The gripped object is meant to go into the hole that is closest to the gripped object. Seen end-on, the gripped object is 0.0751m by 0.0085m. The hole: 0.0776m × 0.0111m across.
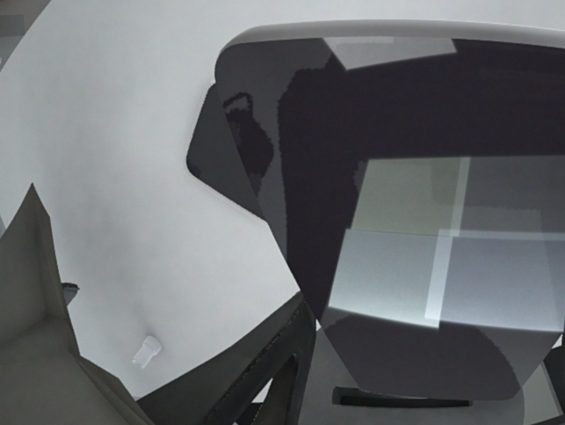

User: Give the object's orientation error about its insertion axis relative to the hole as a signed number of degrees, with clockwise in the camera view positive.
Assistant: 5.7°
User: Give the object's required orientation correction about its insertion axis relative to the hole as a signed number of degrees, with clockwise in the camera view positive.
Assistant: -5.7°
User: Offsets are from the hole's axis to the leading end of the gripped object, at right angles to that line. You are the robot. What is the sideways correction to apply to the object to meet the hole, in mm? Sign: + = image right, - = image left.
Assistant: -18.5 mm
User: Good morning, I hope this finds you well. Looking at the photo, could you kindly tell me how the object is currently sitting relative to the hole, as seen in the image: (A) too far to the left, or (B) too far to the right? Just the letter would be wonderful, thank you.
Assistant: B
